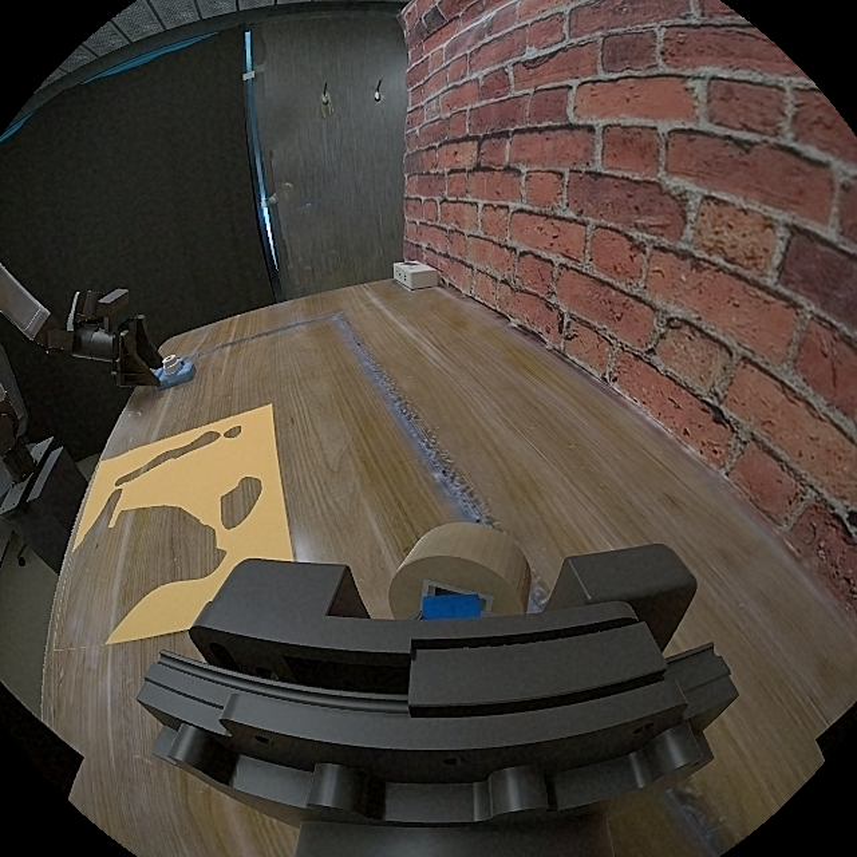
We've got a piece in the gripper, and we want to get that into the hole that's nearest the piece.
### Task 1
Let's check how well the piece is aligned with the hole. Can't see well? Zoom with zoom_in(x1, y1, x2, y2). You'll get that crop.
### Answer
zoom_in(390, 530, 530, 670)
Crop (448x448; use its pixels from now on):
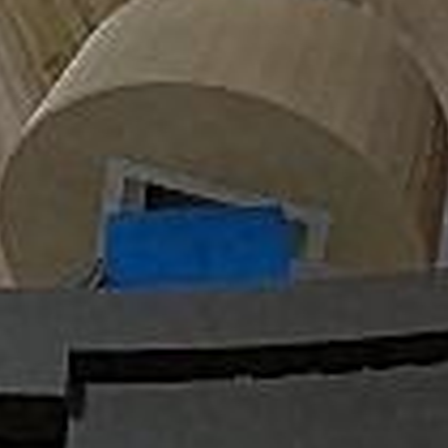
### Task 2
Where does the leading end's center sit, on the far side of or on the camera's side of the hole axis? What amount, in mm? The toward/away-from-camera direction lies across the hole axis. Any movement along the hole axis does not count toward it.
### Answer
3.3 mm to the camera's side
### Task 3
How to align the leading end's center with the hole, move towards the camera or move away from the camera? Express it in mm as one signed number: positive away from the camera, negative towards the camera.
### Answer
+3.3
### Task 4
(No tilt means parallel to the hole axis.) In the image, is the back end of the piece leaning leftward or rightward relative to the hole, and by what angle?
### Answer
Rightward, 18°
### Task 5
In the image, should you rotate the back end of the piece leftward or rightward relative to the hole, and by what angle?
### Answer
Leftward, 18°
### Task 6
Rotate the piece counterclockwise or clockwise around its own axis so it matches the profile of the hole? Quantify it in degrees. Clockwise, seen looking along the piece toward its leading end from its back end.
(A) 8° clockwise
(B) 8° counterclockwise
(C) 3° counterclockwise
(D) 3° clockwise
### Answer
A
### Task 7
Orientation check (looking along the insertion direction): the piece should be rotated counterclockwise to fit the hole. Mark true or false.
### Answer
False
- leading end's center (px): (195, 270)
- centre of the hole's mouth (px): (203, 268)
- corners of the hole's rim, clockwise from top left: (124, 175), (310, 223), (278, 351), (108, 304)
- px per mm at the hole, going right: 6.6
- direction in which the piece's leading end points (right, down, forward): [0.01, -0.23, 0.97]
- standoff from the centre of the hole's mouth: 4.6 mm
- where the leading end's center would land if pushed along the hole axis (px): (203, 251)
